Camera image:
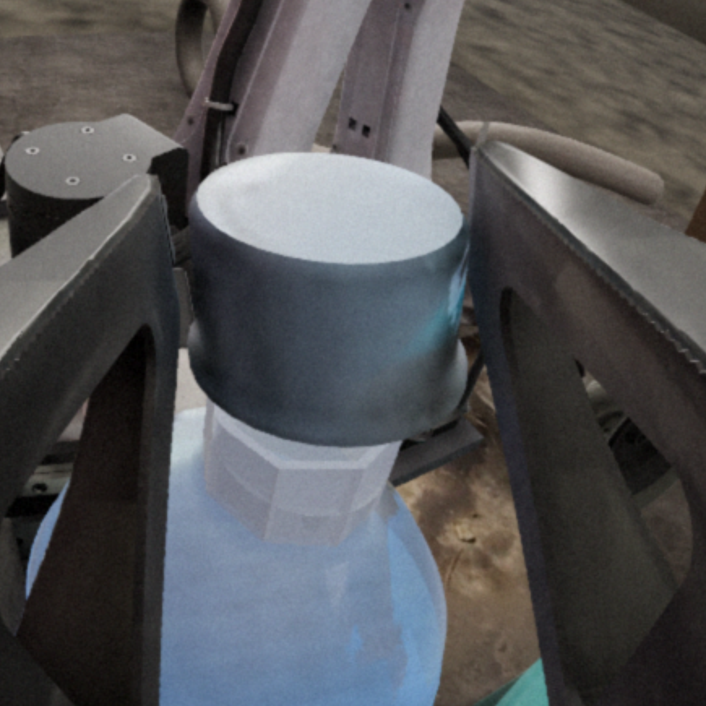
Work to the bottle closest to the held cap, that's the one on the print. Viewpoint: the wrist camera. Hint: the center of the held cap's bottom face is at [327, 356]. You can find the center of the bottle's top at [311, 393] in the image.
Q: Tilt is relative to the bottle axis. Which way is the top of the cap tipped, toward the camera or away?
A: away

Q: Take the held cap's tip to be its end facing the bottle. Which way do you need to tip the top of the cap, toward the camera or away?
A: toward

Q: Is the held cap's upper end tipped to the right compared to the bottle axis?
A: No

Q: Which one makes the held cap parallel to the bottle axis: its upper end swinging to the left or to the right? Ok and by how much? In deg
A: Right, 8°

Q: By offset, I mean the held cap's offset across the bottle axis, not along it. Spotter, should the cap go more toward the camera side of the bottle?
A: No
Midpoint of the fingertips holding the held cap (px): [319, 201]
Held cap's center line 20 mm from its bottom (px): [340, 207]
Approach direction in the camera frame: [-0.20, 0.82, 0.53]
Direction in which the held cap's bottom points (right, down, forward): [-0.08, 0.89, 0.44]
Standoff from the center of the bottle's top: 13 mm
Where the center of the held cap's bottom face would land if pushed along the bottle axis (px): [309, 425]
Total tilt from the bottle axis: 9°
